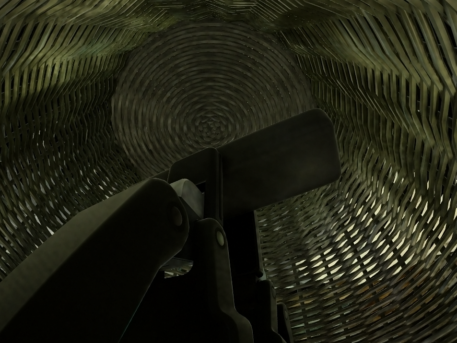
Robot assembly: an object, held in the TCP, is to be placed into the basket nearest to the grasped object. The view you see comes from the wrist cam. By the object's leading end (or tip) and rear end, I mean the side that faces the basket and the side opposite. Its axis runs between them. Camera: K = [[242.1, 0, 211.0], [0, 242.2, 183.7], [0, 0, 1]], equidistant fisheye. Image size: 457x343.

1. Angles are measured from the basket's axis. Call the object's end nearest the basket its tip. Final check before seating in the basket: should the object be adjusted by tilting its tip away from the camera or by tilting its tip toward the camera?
It should be adjusted by tilting its tip 6° away from the camera.

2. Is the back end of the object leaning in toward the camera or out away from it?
away

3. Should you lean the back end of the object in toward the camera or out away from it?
toward

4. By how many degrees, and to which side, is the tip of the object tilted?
3° to the left

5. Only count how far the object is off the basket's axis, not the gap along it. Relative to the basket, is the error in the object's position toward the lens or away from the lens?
Toward the lens

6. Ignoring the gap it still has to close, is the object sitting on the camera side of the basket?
Yes

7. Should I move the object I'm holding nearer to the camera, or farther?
I should move it farther.

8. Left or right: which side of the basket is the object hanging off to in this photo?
right

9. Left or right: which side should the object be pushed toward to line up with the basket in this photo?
left
